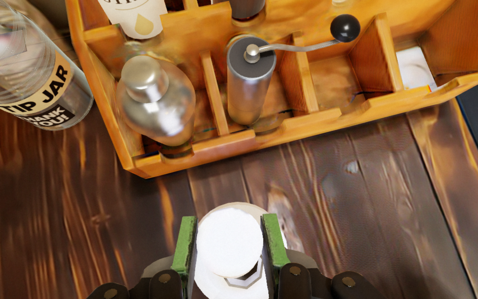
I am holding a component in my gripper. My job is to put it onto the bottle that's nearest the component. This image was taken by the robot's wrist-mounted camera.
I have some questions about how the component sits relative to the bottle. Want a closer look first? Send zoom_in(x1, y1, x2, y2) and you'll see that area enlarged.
zoom_in(160, 160, 290, 290)
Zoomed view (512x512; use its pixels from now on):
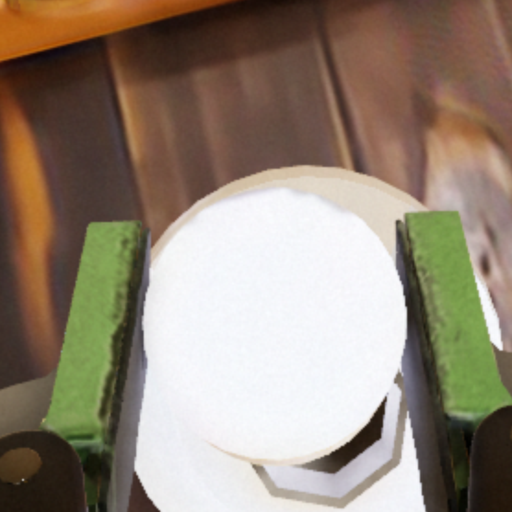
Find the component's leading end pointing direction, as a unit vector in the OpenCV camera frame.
[0.00, 0.45, 0.90]
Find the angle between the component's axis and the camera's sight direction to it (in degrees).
8
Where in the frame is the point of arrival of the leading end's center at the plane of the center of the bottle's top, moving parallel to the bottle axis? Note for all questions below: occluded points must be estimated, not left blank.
[278, 329]
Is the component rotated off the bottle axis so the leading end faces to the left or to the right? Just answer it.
Right
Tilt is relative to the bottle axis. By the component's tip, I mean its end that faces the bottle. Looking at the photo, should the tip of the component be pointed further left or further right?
It should be pointed further left.
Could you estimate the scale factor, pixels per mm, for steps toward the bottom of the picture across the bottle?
7.1
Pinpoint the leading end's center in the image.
[278, 337]
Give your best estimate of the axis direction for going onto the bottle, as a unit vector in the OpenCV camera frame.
[-0.03, 0.24, 0.97]
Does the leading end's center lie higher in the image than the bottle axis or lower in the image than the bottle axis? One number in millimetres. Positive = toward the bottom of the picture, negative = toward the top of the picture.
-11.8
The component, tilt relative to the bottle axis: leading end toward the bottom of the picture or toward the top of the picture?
Down
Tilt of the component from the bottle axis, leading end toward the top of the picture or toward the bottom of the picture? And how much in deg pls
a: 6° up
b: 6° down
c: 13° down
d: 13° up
c
